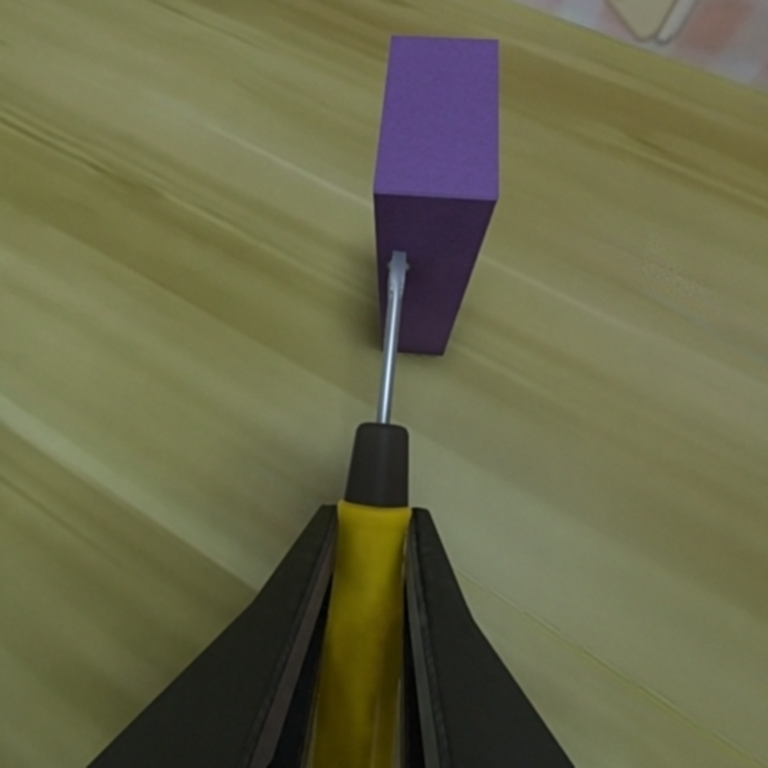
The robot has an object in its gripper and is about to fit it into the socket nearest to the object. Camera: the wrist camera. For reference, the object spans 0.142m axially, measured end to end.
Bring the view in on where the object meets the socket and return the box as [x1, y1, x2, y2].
[290, 200, 490, 400]
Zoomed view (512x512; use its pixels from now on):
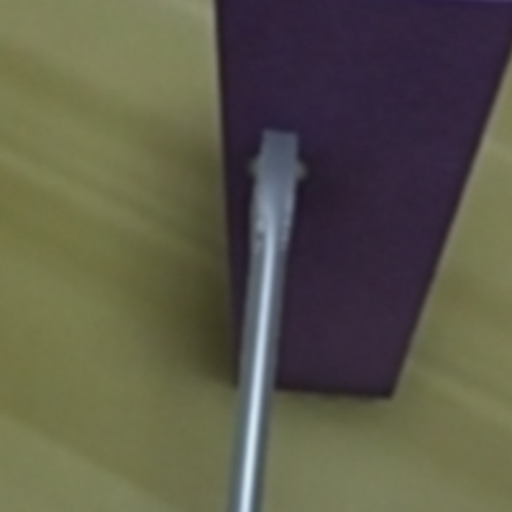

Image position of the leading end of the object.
(280, 133)

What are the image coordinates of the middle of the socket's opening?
(276, 169)

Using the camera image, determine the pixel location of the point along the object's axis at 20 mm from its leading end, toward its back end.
(262, 319)

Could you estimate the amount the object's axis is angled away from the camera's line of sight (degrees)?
62°

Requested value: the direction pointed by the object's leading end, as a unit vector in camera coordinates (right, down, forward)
[0.10, -0.98, 0.16]

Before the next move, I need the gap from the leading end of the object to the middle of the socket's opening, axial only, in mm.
1 mm

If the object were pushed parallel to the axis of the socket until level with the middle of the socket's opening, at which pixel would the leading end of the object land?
(280, 128)

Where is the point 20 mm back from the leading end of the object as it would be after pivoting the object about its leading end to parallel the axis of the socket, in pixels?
(265, 308)

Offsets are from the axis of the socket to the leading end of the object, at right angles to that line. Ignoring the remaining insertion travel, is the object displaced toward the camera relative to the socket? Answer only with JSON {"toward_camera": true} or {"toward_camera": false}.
{"toward_camera": true}

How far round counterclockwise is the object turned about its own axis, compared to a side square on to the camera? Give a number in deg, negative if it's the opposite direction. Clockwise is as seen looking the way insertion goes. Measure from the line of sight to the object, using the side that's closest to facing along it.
-7

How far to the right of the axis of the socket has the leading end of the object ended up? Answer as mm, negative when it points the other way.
0

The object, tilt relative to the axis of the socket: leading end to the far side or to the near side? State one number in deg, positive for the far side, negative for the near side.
-8

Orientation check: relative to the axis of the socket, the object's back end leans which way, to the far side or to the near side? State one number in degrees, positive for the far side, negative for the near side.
8
